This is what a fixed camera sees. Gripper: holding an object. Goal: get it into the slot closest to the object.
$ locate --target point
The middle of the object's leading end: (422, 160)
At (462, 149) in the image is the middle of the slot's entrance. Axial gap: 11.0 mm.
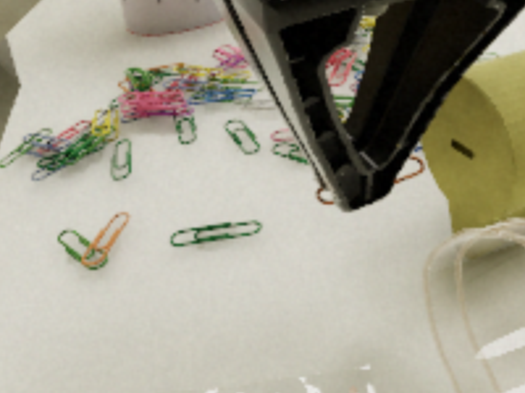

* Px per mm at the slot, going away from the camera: 2.0
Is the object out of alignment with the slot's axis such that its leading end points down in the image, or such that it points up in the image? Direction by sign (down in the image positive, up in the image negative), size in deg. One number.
1.5
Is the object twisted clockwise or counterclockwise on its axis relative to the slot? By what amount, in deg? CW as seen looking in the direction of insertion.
Unclear from this view: somewhere between 17.0 degrees clockwise and 20.0 degrees counterclockwise. A closer look or another angle would help.
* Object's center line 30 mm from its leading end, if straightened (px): (323, 202)
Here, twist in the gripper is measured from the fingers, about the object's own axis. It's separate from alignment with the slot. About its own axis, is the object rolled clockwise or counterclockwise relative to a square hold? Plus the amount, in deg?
Unclear from this view: somewhere between 31.0 degrees clockwise and 7.0 degrees counterclockwise. A closer look or another angle would help.
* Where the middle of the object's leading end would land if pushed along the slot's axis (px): (455, 147)
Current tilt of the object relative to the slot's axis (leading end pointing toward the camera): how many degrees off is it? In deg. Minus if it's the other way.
-0.9
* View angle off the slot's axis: 57.6 degrees
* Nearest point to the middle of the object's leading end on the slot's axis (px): (429, 162)
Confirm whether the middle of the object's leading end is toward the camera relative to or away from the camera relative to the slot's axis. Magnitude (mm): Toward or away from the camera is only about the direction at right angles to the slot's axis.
Away, 3.2 mm
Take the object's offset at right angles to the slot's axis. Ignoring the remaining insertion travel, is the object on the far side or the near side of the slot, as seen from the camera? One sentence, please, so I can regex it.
It is on the far side.
